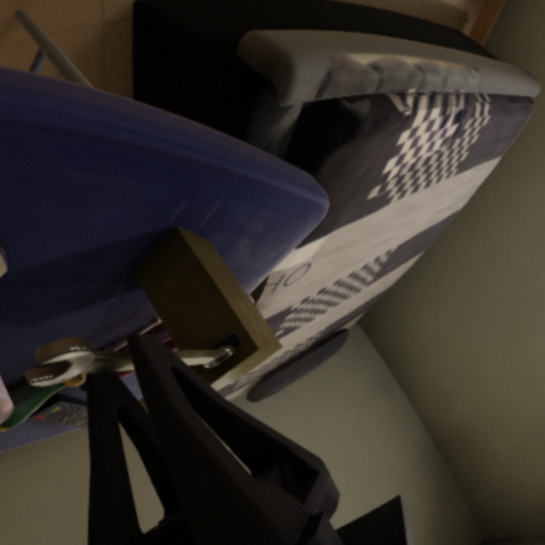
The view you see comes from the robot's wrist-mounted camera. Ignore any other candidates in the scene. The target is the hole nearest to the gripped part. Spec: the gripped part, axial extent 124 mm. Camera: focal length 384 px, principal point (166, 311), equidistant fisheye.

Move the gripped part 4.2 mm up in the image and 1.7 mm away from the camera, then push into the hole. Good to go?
Yes. It's already straight, so go ahead.
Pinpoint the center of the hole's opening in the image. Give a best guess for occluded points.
(222, 348)
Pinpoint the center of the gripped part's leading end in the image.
(225, 356)
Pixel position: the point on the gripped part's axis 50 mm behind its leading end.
(175, 359)
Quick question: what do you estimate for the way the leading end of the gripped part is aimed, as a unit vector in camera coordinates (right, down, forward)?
[0.56, 0.07, 0.83]
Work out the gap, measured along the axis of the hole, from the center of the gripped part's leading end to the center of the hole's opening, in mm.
0.6 mm
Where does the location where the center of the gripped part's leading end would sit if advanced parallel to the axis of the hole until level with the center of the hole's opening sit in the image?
(226, 356)
